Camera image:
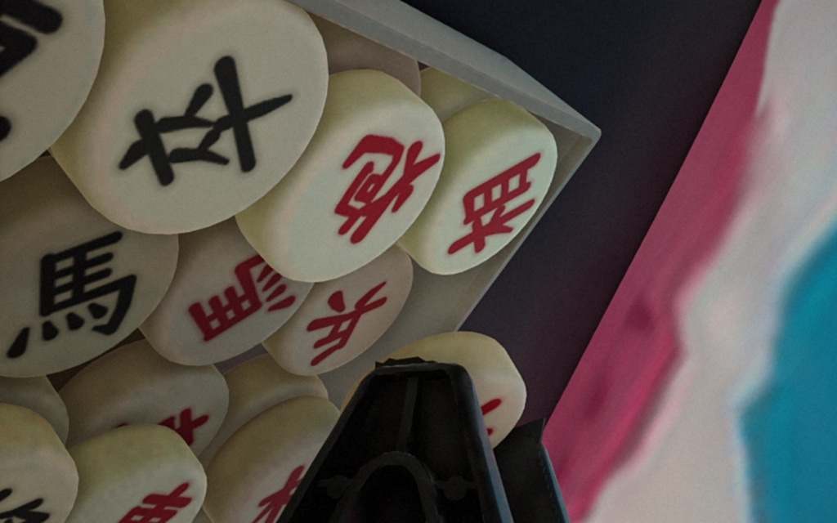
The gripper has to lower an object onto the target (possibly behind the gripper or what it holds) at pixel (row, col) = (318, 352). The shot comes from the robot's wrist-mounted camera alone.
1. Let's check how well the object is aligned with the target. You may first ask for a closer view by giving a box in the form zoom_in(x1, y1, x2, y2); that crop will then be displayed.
zoom_in(120, 183, 460, 523)
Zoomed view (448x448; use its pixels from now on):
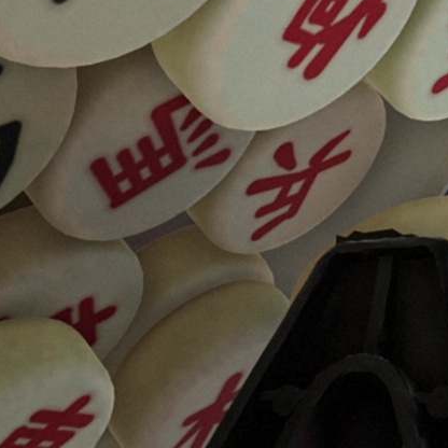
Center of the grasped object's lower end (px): x=395, y=268
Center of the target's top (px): x=306, y=178
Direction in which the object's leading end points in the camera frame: [-0.39, -0.70, 0.60]
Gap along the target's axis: 17.2 mm
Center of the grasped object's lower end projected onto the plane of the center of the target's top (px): x=302, y=167
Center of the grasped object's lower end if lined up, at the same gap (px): x=398, y=277

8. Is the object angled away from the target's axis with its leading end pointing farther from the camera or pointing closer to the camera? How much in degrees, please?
Farther, 9 degrees

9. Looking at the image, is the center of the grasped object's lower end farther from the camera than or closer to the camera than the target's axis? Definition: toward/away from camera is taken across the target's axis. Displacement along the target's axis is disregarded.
Closer

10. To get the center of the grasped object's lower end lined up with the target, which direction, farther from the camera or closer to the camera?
Farther

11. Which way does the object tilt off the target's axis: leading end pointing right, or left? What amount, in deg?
Right, 14 degrees

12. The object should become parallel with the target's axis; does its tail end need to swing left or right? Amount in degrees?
Right, 14 degrees
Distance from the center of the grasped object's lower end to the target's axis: 2.6 mm
